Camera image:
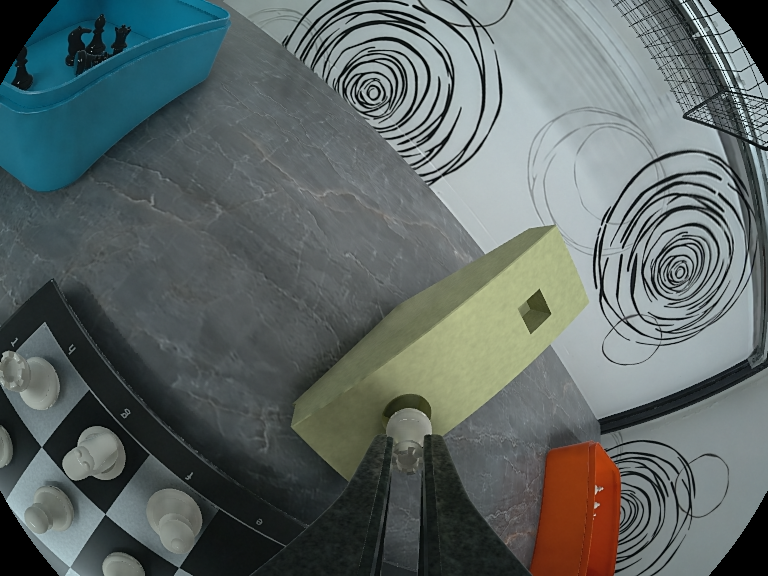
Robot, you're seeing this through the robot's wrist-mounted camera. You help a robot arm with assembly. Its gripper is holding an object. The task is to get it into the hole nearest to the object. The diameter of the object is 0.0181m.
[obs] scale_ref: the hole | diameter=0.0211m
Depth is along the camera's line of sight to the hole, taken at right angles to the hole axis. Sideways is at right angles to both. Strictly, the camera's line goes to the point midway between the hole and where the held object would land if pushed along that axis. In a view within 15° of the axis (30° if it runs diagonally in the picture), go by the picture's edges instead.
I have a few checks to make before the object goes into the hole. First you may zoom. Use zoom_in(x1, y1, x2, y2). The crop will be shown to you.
zoom_in(370, 370, 490, 490)
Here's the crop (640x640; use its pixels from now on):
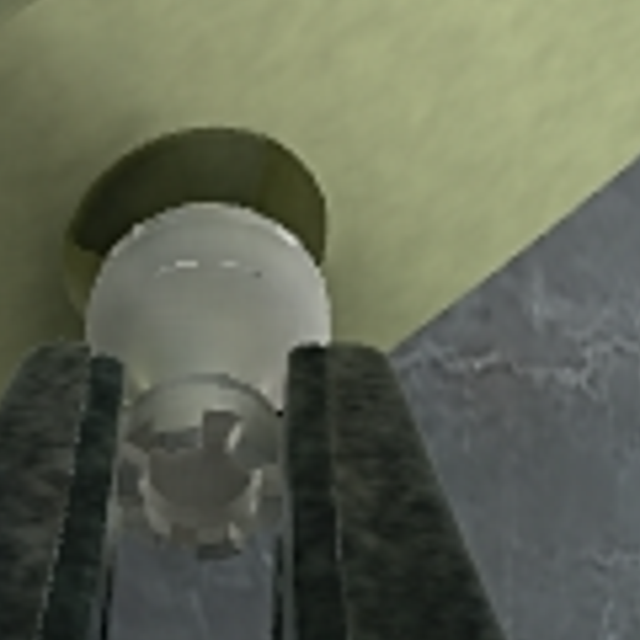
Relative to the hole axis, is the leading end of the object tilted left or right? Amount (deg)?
12 degrees right
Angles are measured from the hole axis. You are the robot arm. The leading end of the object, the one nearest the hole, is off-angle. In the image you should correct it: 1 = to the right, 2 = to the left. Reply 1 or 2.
2
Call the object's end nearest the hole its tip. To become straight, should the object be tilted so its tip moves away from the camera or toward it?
It should be tilted so its tip moves toward the camera.
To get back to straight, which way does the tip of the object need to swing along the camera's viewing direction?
Toward the camera
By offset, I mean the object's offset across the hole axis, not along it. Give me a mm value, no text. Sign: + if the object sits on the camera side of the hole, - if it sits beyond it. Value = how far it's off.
-3.5
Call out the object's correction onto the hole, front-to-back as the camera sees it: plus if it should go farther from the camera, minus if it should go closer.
-3.5 mm
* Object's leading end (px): (208, 303)
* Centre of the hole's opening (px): (197, 248)
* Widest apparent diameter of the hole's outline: 273 px
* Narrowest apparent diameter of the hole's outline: 223 px
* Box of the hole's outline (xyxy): [63, 126, 327, 360]
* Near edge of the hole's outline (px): (144, 143)
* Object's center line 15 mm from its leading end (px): (204, 396)
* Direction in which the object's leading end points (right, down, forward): [0.10, 0.01, 1.00]
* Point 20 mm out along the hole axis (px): (270, 386)
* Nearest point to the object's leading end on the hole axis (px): (205, 263)
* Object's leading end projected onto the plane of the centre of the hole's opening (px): (201, 287)
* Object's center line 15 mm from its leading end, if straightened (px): (262, 408)
